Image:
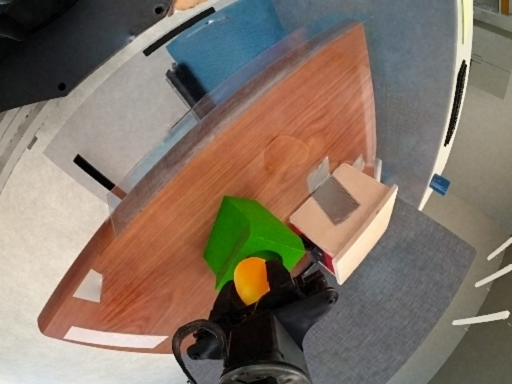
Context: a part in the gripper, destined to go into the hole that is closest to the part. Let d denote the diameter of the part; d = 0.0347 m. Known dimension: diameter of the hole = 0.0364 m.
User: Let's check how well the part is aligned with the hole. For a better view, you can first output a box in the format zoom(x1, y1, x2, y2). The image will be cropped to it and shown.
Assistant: zoom(210, 230, 330, 350)
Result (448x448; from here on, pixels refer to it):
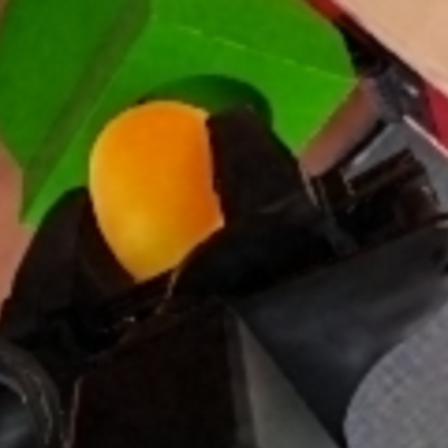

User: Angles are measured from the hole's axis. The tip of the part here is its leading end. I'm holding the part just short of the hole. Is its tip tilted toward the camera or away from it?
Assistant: Away from the camera.

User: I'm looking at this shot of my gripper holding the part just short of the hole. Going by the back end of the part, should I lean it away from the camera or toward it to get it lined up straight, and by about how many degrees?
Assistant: Away from the camera, 26°

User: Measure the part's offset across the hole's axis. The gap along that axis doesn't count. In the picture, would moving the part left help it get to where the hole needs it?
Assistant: No

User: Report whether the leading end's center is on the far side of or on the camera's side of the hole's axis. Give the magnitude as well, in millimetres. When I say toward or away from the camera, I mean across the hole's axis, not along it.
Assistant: Far side, 0.8 mm
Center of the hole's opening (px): (200, 128)
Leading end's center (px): (164, 168)
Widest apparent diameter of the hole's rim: 149 px
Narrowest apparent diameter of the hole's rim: 99 px
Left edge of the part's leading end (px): (91, 174)
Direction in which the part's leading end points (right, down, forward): [0.00, -0.06, 1.00]
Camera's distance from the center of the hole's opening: 20.9 cm
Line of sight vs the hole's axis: 48°
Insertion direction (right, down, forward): [-0.07, -0.48, 0.87]
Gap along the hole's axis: 11.1 mm
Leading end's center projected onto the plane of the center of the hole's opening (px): (161, 134)
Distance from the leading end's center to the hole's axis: 9.5 mm
